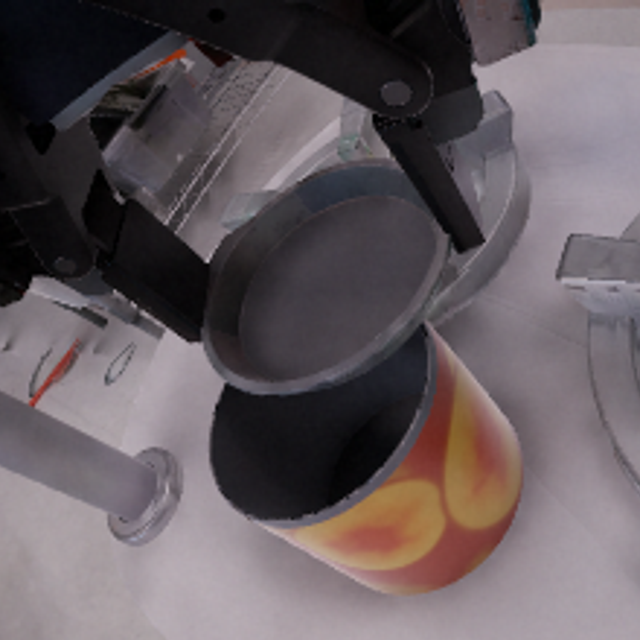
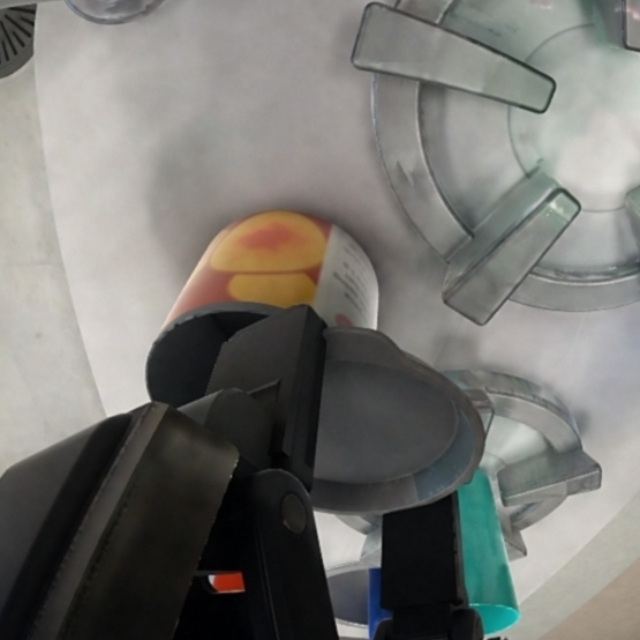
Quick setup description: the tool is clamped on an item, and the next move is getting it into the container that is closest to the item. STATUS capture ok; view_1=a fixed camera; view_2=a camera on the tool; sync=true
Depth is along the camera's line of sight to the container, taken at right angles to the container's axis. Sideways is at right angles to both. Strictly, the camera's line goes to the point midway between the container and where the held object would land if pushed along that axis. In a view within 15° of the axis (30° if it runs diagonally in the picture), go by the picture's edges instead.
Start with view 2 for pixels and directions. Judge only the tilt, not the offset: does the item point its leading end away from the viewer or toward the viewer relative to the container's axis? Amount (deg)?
4° toward

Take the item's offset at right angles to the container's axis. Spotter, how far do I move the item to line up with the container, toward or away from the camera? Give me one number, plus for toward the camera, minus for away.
-7.4 mm

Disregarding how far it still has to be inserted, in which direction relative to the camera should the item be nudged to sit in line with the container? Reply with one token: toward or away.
away

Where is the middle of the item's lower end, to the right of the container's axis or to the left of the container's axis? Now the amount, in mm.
24.6 mm right
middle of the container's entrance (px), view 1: (308, 394)
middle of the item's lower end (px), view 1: (334, 286)
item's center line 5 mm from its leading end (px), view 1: (322, 274)
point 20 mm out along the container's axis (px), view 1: (251, 349)
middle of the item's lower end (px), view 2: (347, 422)
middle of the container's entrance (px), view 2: (253, 405)
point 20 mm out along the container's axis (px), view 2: (237, 465)
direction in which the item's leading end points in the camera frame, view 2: [0.06, -0.73, 0.68]
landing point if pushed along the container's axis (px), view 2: (349, 403)
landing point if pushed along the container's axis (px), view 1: (349, 301)
